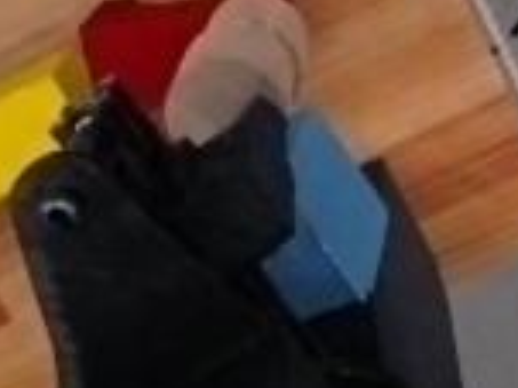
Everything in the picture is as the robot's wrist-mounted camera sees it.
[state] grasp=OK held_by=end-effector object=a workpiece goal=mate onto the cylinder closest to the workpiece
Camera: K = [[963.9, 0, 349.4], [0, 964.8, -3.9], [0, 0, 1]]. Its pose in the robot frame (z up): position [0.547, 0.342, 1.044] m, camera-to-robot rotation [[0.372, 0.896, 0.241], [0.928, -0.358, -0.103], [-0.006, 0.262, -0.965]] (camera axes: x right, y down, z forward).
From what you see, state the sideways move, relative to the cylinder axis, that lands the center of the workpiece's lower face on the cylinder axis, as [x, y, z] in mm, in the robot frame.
[-11.2, -14.3, 0.0]
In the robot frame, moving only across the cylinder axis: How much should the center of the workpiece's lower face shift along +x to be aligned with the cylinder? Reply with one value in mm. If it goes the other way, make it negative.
-11.2
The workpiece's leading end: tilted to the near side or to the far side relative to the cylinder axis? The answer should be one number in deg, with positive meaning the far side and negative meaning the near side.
-11
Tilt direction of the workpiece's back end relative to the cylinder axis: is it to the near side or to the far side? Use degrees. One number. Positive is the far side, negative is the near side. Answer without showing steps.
11
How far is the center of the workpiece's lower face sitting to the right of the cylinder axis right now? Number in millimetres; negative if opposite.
18.1
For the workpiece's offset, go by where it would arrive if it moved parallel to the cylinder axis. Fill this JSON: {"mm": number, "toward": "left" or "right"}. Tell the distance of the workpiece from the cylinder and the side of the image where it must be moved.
{"mm": 18.1, "toward": "left"}
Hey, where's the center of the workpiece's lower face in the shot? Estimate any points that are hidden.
(293, 182)
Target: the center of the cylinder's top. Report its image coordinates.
(225, 115)
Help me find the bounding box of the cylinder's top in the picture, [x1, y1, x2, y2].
[164, 57, 286, 171]
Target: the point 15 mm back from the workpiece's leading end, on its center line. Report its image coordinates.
(277, 227)
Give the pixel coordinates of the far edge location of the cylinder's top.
(212, 170)
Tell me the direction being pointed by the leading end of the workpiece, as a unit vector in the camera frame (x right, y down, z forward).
[0.16, -0.41, 0.90]
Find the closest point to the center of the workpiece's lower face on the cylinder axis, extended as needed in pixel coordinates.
(210, 160)
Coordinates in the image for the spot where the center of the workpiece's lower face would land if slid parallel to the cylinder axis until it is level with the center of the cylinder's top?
(300, 136)
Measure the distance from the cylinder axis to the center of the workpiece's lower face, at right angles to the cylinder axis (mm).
18.1
